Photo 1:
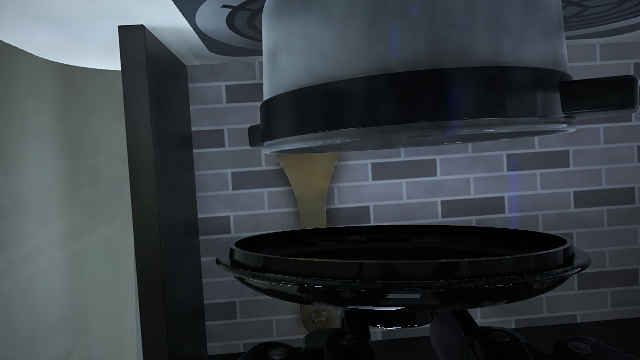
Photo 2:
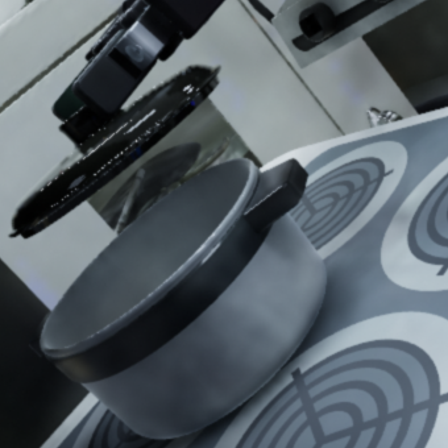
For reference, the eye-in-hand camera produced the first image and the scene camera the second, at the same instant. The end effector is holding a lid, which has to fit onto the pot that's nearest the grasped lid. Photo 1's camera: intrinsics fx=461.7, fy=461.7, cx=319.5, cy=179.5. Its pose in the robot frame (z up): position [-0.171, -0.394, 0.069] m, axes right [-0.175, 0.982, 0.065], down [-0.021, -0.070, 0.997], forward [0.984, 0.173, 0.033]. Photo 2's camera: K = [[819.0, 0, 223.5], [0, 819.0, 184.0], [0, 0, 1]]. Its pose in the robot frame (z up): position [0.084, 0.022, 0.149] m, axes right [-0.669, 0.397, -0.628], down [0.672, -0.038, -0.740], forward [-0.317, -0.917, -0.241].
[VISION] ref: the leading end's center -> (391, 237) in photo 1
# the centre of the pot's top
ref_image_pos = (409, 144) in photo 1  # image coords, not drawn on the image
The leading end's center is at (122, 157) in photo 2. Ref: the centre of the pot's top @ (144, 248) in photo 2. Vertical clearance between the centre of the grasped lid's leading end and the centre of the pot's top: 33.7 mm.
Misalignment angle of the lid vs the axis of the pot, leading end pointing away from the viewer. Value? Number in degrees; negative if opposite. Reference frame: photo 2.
-3.4
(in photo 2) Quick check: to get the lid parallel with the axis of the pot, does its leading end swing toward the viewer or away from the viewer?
away
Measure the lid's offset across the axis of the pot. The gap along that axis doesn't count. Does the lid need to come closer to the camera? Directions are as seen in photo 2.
Yes.
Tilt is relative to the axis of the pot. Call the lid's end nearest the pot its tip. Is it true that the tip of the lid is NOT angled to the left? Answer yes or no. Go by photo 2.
no
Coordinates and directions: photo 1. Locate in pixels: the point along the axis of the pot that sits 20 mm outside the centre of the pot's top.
(412, 192)
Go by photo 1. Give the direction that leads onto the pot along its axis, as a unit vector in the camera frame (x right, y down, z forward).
[-0.07, -1.00, -0.03]
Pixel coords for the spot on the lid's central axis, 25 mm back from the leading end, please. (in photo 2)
(87, 114)
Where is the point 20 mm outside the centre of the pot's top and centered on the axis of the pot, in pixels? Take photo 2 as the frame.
(114, 215)
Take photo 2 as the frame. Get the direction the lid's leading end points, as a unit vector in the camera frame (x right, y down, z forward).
[0.61, 0.77, 0.18]
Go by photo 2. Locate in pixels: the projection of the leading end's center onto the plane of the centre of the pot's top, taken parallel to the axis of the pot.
(169, 210)
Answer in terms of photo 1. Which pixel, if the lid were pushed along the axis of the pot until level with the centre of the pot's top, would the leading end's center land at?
(386, 143)
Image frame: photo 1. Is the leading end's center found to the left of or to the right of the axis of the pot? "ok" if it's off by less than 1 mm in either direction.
left
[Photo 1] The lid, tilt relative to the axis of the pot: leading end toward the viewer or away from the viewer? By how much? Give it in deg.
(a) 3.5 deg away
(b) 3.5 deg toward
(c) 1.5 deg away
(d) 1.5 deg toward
a
